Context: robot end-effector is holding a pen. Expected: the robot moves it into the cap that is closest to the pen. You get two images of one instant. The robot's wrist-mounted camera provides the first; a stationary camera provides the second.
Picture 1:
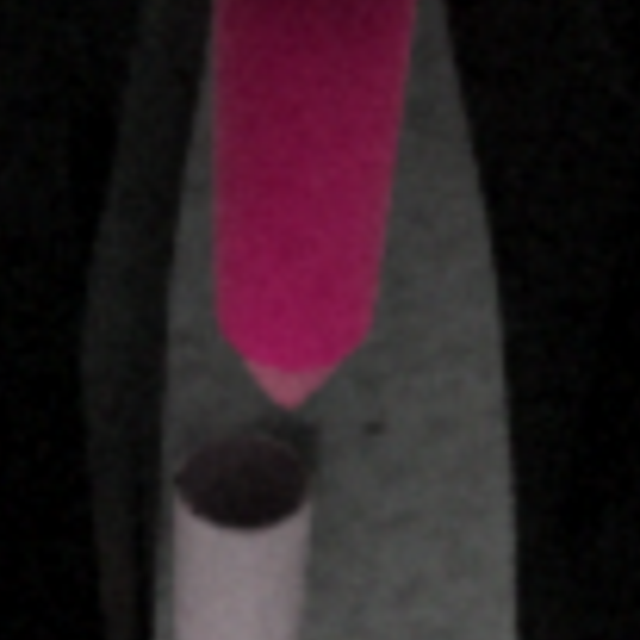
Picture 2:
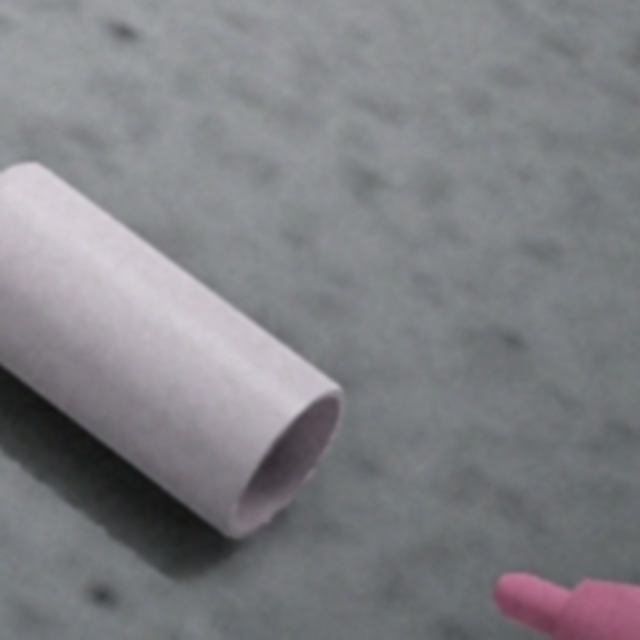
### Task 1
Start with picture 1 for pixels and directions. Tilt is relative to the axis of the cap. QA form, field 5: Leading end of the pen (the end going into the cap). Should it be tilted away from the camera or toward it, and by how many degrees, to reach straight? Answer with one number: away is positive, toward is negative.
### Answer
-15°

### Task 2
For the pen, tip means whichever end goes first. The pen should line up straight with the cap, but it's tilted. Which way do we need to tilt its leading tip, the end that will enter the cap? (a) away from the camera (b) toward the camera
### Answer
b

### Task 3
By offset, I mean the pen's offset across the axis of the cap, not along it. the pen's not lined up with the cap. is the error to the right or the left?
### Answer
to the right

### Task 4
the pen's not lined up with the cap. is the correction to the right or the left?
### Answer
to the left

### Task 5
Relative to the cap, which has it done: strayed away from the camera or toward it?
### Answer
toward
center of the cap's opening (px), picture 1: (243, 481)
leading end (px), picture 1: (287, 397)
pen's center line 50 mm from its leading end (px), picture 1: (303, 165)
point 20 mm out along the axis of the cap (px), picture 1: (248, 379)
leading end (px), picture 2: (500, 588)
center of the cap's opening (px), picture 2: (287, 464)
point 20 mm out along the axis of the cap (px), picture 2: (468, 600)
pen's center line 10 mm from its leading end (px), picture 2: (604, 633)
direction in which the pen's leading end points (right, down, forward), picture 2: [-0.83, -0.32, 0.44]
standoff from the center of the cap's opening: 23 mm
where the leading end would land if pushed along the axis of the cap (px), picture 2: (287, 429)
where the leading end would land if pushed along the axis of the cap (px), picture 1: (280, 515)

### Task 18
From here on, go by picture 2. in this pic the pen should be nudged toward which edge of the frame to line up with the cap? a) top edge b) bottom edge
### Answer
b

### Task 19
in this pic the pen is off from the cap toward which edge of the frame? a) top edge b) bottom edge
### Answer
a
